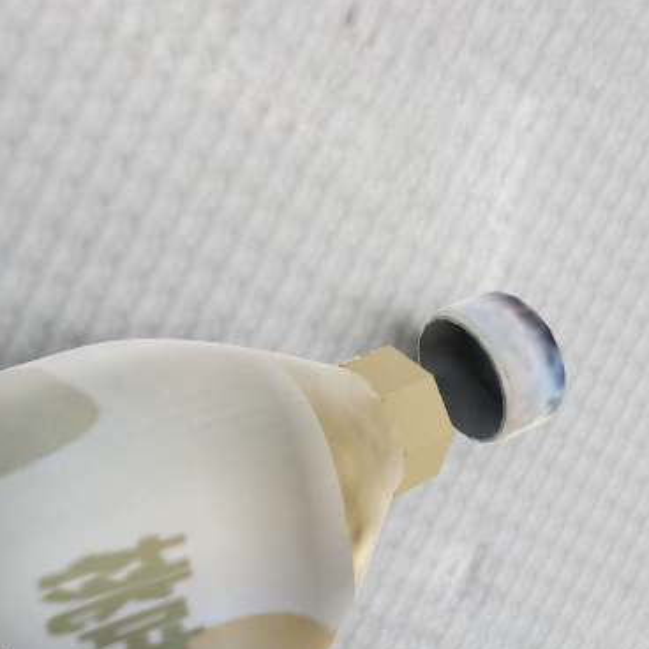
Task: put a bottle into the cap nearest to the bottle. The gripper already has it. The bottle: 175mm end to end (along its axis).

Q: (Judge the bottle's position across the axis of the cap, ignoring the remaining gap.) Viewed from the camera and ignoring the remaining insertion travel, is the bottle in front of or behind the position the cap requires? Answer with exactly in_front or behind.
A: in_front

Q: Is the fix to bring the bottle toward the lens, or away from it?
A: Away from the lens, 15.8 mm.

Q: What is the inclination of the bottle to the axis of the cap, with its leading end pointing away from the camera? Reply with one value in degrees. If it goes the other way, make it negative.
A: 15
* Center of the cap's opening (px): (458, 380)
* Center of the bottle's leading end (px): (396, 413)
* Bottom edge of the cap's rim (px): (486, 439)
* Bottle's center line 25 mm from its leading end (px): (304, 455)
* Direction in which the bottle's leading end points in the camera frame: [0.83, -0.31, 0.45]
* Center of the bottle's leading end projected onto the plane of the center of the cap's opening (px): (495, 370)
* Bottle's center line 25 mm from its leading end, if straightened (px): (292, 458)
